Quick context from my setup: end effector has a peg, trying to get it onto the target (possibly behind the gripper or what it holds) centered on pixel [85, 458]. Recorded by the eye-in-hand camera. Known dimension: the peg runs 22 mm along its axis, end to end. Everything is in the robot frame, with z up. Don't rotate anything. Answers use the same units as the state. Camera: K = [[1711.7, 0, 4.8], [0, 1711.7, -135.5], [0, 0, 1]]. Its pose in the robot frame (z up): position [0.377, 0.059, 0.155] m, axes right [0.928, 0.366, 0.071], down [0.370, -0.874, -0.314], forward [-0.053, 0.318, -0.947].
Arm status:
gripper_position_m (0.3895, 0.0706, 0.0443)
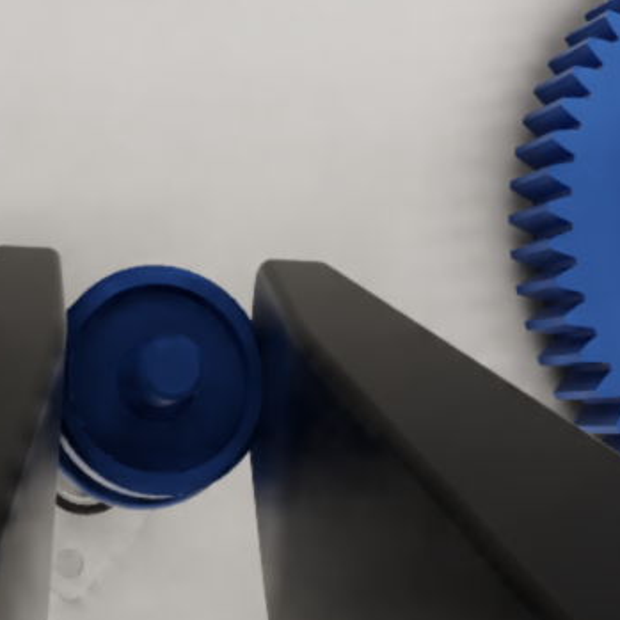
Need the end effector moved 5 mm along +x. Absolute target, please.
(0.3945, 0.0706, 0.0443)
